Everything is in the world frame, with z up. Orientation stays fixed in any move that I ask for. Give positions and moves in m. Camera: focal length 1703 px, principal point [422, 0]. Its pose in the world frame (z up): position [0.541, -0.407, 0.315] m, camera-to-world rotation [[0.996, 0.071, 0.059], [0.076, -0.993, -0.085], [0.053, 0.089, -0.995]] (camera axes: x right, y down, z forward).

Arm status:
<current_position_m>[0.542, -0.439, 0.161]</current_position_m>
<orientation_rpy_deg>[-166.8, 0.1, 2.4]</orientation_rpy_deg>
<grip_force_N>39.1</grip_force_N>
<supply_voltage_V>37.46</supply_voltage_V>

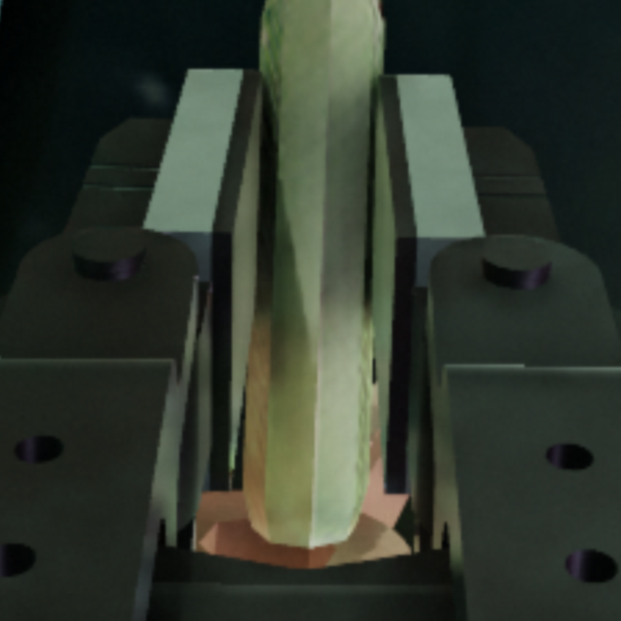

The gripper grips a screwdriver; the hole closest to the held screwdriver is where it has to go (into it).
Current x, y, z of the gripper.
[0.542, -0.439, 0.161]

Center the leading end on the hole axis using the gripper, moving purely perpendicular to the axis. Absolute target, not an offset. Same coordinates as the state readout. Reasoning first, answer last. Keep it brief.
Now at [0.542, -0.439, 0.161]
Move by [-0.003, 0.000, 0.000]
x: 0.542 - 0.003 = 0.539
y: -0.439 + 0.000 = -0.439
z: 0.161 + 0.000 = 0.161
So: [0.539, -0.439, 0.161]
